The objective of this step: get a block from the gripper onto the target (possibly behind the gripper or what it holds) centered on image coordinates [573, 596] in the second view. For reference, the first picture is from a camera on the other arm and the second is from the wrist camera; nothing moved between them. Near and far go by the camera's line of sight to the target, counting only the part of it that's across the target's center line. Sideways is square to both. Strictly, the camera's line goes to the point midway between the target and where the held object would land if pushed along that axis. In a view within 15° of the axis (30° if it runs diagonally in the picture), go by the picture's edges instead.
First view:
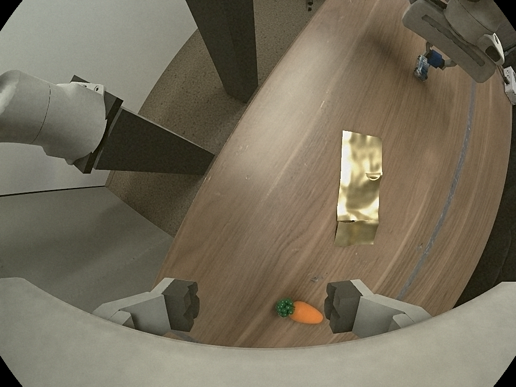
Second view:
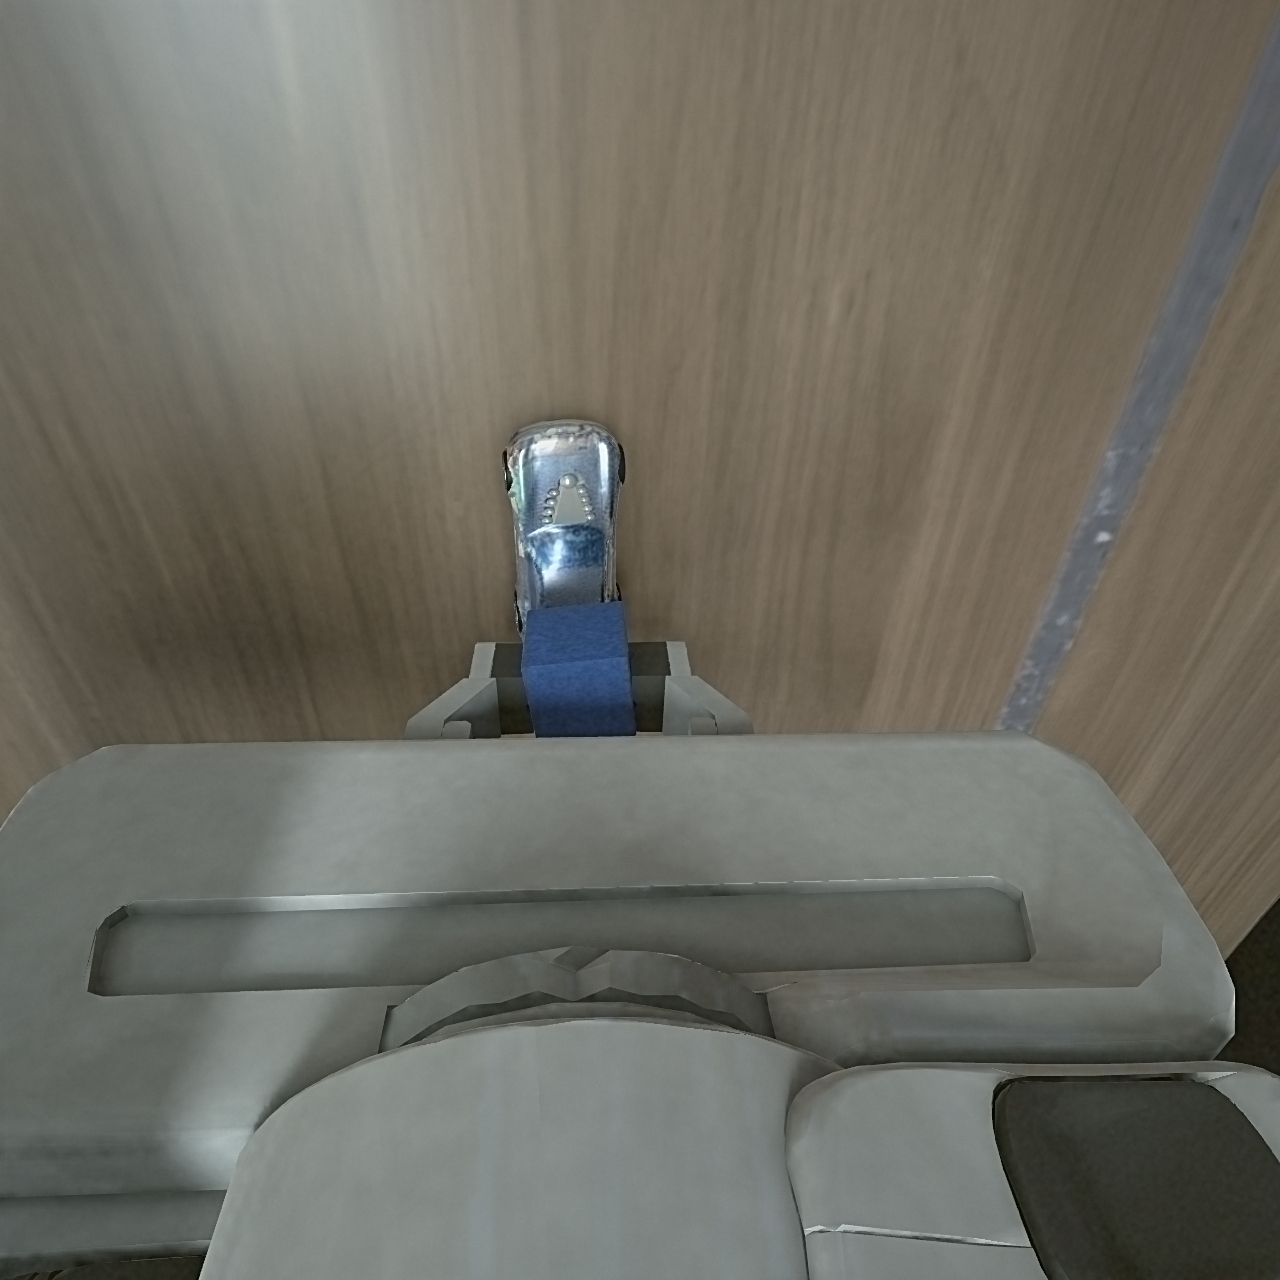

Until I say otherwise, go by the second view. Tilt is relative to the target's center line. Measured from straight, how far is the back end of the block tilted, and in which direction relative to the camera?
3.1°, toward the camera

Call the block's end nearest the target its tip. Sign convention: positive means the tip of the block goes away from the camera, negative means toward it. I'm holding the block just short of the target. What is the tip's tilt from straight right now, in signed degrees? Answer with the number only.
3.1

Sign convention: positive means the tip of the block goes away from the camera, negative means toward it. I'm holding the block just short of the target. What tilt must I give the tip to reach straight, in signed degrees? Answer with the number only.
-3.1

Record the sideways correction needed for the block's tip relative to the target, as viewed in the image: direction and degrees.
Left, 8.9°

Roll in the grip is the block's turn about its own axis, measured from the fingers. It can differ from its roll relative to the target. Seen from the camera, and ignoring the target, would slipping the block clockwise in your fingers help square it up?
Yes

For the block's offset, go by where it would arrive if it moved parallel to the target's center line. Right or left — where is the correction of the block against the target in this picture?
Right

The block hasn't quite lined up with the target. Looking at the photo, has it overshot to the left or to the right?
It has overshot to the left.

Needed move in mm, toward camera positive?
-2.4 mm

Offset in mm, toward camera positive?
2.4 mm
